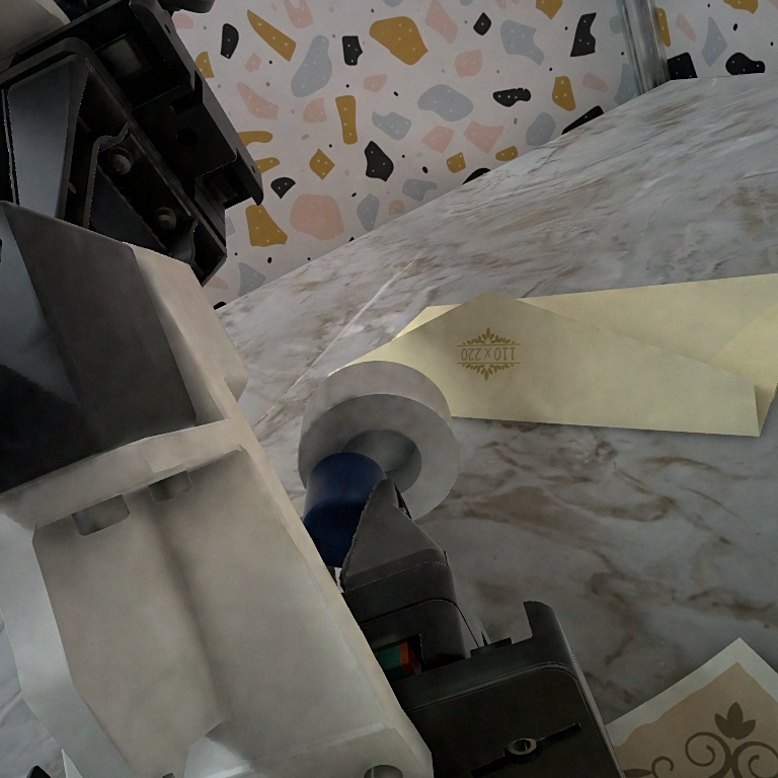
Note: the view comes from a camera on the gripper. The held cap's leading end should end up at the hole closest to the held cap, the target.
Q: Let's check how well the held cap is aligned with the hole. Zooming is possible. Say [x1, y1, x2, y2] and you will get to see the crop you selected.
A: [210, 360, 450, 600]
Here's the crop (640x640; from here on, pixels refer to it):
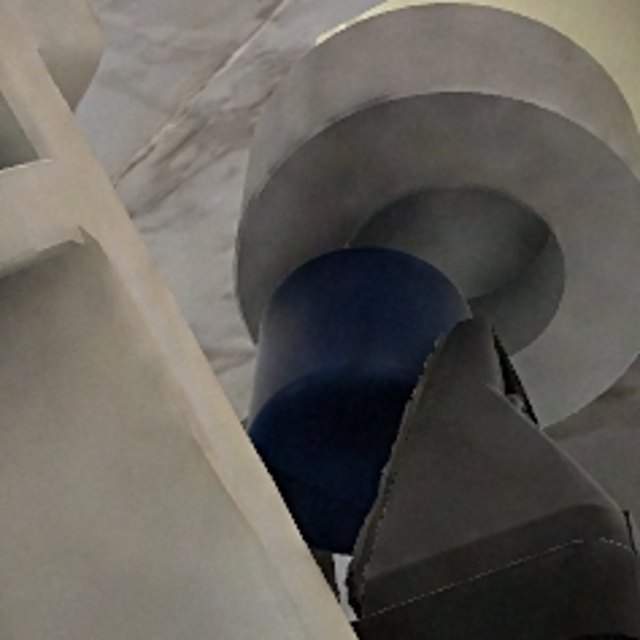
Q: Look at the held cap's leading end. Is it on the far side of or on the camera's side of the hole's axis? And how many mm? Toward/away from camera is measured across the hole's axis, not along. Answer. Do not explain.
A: far side, 7.3 mm
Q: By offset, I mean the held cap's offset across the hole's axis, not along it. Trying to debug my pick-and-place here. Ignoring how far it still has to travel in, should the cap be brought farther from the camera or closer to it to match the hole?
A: Closer
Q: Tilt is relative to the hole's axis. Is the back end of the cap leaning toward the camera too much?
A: Yes
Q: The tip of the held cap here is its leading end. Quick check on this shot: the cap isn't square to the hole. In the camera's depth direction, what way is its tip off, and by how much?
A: Away from the camera, 2°
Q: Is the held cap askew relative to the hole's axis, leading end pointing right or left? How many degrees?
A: right, 1°
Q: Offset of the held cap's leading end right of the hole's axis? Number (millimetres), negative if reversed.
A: -10.4
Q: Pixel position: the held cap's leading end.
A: x=367, y=336
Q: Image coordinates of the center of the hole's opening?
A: x=452, y=280
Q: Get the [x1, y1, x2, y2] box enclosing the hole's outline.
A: [338, 182, 565, 371]
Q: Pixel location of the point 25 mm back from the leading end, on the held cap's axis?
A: x=362, y=469
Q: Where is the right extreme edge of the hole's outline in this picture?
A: x=565, y=277
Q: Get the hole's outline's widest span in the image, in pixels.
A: 228 px
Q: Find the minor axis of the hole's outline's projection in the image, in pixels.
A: 188 px
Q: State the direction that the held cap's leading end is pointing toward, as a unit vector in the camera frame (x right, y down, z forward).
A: [-0.04, -0.44, 0.90]
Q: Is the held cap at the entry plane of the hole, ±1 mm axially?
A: yes
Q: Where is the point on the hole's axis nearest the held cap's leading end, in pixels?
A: x=452, y=284
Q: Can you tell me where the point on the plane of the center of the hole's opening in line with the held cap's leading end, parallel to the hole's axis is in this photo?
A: x=367, y=331
